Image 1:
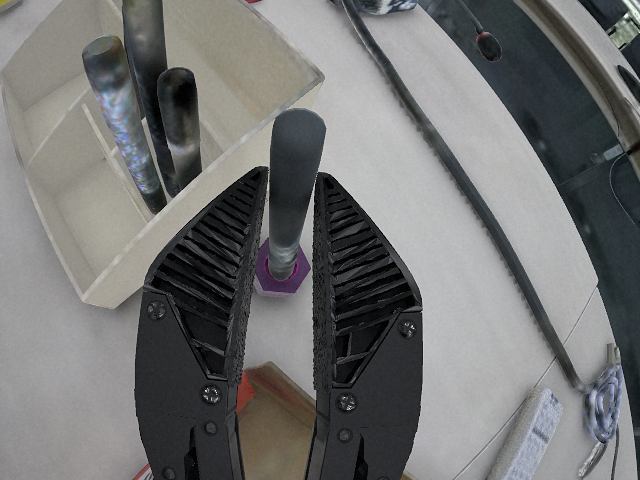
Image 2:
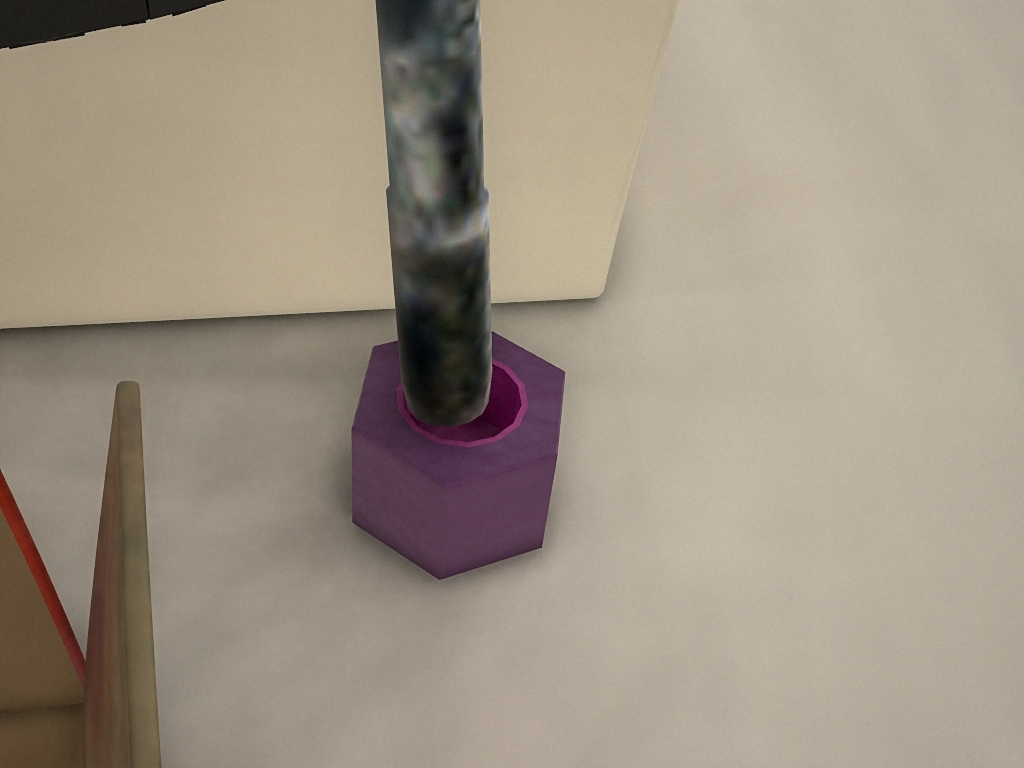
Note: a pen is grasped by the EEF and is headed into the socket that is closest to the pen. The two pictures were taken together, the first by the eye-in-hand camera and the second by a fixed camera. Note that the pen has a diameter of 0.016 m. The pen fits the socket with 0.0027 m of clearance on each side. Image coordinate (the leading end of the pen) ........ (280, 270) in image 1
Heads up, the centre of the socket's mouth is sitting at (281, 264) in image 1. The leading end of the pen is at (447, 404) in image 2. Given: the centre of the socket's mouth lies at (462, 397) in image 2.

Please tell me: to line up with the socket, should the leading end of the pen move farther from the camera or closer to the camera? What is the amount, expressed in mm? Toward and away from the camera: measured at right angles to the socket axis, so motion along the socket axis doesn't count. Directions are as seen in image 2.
Farther, 3.3 mm
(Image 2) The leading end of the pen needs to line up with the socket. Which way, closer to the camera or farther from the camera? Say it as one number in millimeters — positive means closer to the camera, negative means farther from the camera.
-3.3
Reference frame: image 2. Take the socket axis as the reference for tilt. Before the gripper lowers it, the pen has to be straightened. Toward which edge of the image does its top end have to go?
Right
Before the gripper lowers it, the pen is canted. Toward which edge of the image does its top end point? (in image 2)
Left
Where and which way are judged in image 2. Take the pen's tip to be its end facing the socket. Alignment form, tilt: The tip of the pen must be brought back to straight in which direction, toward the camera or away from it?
The tip must be brought back 7° away from the camera.
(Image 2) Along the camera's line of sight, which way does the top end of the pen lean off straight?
Away from the camera
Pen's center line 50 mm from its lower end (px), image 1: (283, 245)
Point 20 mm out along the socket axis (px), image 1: (286, 257)
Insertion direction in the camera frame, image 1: [-0.28, 0.29, 0.92]
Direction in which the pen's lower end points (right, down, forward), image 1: [-0.14, 0.34, 0.93]
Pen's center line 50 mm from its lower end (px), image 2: (435, 147)
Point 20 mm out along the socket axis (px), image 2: (469, 314)
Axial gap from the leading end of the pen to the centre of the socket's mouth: 1.2 mm
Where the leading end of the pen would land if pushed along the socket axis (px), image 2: (447, 409)
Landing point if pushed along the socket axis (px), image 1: (280, 270)
